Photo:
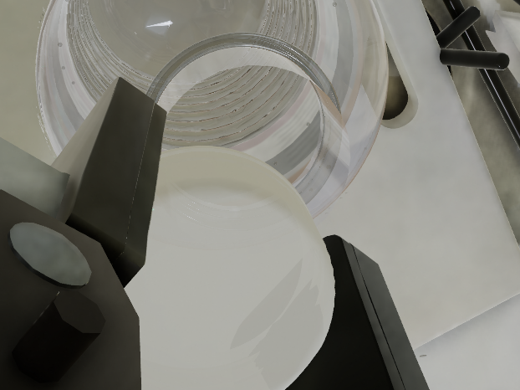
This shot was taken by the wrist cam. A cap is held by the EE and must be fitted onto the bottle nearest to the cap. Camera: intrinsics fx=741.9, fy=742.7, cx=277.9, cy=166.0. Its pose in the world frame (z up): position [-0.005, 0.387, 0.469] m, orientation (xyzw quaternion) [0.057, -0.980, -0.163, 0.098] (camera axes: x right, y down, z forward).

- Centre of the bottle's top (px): (240, 139)
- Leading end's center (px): (200, 261)
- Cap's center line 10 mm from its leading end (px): (205, 298)
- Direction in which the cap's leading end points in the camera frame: [-0.16, -0.27, 0.95]
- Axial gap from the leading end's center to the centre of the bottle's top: 16.3 mm
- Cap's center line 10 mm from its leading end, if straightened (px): (207, 304)
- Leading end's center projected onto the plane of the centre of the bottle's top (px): (191, 209)
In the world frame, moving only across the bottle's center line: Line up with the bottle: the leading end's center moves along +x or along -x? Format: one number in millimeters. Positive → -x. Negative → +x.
5.6
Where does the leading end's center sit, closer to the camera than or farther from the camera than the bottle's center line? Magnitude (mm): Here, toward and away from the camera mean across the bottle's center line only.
Farther, 8.0 mm
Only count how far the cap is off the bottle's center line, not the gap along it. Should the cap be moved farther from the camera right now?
No
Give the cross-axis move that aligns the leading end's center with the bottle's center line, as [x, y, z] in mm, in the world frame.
[-5.6, -10.8, 0.0]
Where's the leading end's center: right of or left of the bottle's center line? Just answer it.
Left
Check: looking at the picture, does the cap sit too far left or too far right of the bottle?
Too far left
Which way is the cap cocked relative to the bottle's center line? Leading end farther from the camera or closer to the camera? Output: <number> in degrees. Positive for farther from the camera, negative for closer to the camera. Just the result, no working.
4
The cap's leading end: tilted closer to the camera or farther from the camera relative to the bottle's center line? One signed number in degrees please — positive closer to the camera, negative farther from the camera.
-4
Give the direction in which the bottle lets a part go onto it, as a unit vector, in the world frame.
[0.00, 0.00, -1.00]
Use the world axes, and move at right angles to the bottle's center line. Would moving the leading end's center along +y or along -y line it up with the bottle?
-y
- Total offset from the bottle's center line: 12.2 mm
